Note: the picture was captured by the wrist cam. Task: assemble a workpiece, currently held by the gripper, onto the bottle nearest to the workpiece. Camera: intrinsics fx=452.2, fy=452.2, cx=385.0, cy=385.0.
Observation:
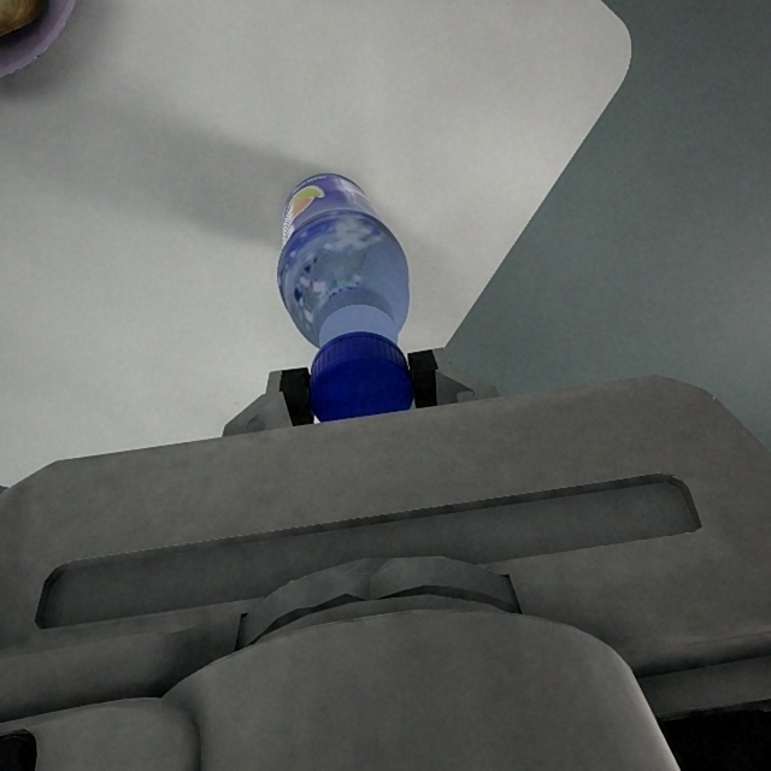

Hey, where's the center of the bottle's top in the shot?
(359, 340)
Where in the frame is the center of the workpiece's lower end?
(360, 374)
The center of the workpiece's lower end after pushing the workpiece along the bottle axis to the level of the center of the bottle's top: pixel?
(355, 353)
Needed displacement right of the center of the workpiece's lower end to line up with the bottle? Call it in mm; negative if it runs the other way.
2.9
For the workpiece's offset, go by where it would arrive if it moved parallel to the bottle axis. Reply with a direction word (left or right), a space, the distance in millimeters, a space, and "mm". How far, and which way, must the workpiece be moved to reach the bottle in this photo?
right 2.9 mm
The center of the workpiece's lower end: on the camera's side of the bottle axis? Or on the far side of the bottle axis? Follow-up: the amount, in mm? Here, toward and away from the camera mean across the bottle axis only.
Far side, 6.1 mm
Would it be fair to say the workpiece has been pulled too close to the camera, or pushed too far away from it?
pushed
